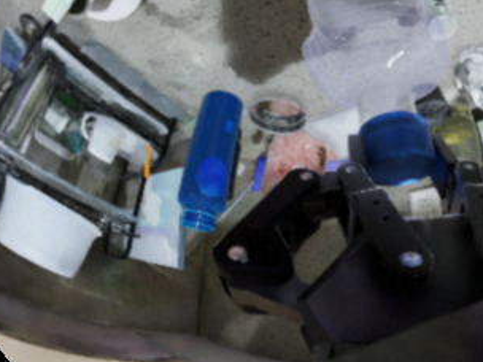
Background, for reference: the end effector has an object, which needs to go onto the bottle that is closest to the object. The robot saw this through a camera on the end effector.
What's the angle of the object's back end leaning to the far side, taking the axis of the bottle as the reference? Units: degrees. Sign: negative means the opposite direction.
-0.3
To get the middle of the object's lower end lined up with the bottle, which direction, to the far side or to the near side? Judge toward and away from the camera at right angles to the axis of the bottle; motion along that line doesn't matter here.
Far side
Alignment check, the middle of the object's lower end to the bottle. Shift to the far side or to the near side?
Far side
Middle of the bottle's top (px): x=388, y=124
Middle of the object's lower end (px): x=393, y=131
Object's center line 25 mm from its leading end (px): x=398, y=170
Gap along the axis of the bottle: 7.6 mm
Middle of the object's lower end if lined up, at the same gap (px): x=389, y=134
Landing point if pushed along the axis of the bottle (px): x=391, y=120
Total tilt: 0.7°
